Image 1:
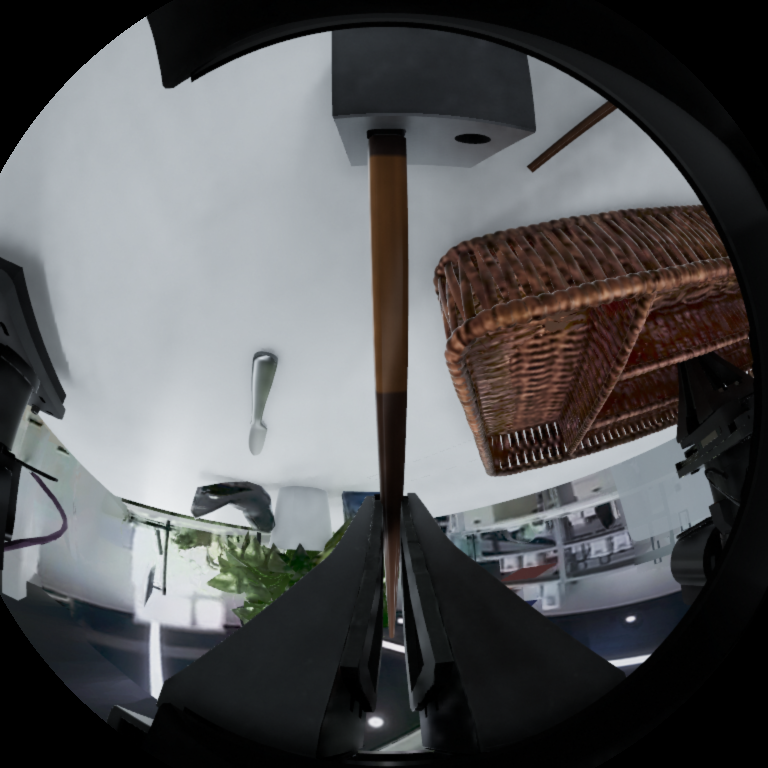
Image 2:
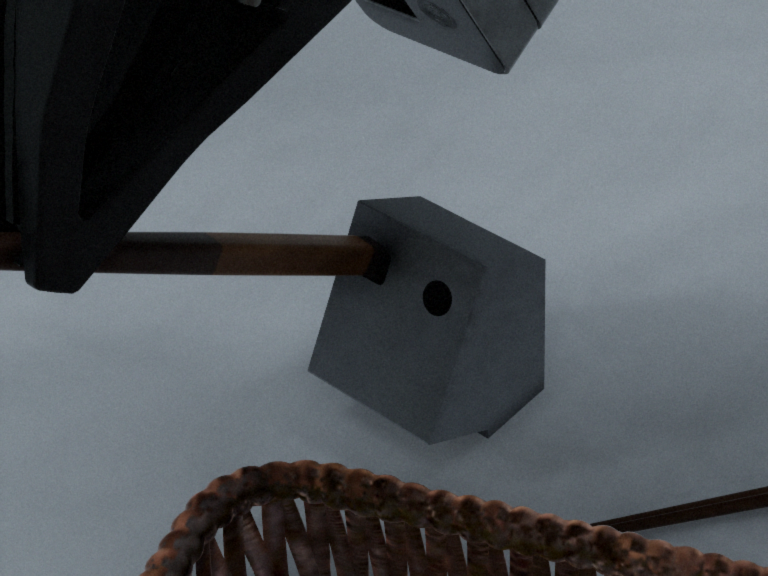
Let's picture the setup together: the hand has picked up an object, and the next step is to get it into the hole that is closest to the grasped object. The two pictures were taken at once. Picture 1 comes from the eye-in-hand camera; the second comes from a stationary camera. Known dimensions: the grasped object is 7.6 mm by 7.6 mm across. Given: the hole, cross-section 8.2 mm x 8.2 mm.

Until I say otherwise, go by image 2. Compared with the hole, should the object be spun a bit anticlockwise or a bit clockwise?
anticlockwise
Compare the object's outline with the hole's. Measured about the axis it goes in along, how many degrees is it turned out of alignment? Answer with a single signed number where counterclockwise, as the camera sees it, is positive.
-5 degrees
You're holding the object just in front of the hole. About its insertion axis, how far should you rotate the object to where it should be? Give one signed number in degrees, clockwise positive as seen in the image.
-5°
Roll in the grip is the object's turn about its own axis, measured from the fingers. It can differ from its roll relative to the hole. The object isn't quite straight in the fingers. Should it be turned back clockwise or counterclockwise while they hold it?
It should be turned back counterclockwise, 6 degrees.
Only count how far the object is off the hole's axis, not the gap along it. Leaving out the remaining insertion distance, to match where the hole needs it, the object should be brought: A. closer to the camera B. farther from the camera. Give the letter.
B
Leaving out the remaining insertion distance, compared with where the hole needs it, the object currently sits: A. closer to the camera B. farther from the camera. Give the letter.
A
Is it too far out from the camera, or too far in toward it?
Too far in toward the camera, 1.0 mm.
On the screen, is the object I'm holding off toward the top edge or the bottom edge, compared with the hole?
top
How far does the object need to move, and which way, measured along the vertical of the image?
2.1 mm toward the bottom
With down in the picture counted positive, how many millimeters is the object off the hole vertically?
-2.1 mm
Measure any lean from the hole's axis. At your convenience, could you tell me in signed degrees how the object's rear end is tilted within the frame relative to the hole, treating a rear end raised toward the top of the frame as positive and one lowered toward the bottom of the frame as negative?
+4°
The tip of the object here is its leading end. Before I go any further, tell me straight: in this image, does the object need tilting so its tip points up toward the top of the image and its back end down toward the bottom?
Yes
